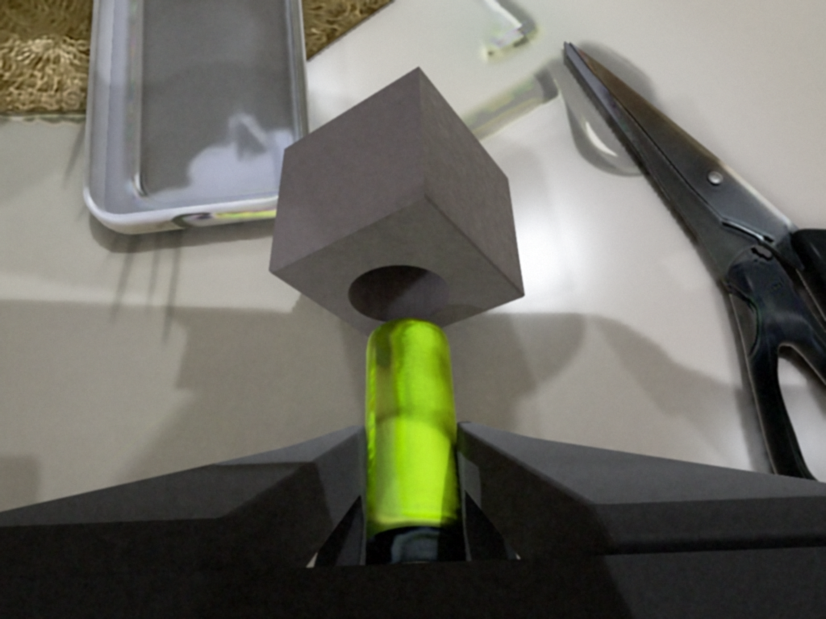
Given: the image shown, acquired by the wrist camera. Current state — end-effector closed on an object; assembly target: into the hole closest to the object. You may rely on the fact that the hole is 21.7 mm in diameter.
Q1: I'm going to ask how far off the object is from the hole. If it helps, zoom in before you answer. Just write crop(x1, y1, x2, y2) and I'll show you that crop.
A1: crop(110, 149, 580, 619)
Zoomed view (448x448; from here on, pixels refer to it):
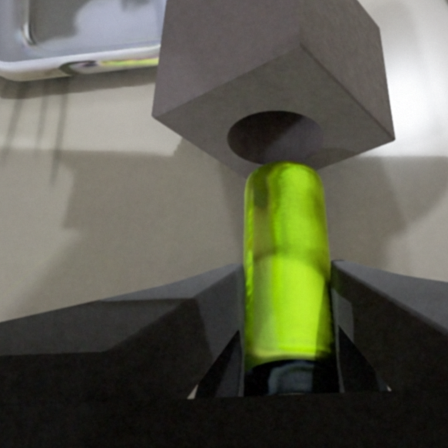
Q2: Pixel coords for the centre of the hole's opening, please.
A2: (275, 139)
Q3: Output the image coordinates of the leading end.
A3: (284, 181)
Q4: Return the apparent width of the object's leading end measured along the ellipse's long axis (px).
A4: 76 px
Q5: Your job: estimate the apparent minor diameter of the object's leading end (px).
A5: 46 px
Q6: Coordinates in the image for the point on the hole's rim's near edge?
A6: (274, 110)
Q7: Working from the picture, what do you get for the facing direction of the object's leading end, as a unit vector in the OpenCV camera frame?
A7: [-0.03, -0.77, 0.63]
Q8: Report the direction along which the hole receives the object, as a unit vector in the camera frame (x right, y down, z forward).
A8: [-0.02, -0.84, 0.55]
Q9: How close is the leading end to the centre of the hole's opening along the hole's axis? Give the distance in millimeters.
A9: 8.1 mm
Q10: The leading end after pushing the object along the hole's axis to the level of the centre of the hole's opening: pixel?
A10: (283, 151)
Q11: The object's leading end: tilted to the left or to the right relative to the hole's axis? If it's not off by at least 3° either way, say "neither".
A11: neither
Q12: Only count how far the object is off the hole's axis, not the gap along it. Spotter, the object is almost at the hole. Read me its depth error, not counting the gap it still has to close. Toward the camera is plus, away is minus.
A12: -4.8 mm
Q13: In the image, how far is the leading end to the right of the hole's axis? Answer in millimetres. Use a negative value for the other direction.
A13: 1.7
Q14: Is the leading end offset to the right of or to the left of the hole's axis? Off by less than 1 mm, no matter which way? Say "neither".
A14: right
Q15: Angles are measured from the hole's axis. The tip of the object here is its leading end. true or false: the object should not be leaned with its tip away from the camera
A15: true
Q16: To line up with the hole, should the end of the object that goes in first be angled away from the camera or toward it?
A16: toward
